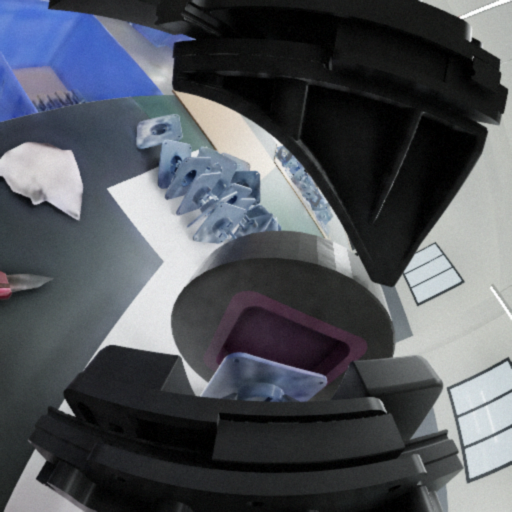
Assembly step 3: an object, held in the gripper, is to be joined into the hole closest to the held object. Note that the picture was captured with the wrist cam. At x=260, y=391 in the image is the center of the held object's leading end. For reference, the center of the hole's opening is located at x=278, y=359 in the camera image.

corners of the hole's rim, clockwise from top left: x=247, y=300, x=356, y=347, x=298, y=397, x=212, y=364
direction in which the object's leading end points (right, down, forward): [0.03, -0.48, 0.88]
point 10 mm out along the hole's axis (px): x=275, y=372
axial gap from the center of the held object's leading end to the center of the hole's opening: 14 mm
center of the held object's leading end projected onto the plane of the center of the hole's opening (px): x=264, y=374

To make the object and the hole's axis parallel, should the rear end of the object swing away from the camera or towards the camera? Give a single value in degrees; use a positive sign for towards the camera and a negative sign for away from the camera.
-2

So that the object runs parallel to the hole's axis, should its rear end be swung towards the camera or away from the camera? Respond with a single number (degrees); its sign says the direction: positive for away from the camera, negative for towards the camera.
2

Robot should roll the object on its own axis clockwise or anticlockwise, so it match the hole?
anticlockwise

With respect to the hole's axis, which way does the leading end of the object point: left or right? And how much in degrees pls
left, 10 degrees

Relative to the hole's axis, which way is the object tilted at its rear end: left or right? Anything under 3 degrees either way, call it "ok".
right

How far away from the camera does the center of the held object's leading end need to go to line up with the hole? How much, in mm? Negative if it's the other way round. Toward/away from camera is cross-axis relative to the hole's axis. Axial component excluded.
-20

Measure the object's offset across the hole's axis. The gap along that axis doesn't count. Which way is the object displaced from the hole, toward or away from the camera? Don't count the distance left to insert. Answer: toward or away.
away

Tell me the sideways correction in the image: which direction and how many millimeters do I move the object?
Right, 7 mm

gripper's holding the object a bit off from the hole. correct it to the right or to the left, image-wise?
to the right

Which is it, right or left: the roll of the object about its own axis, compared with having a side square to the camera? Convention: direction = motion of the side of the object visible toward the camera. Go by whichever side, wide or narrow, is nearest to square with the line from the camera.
right
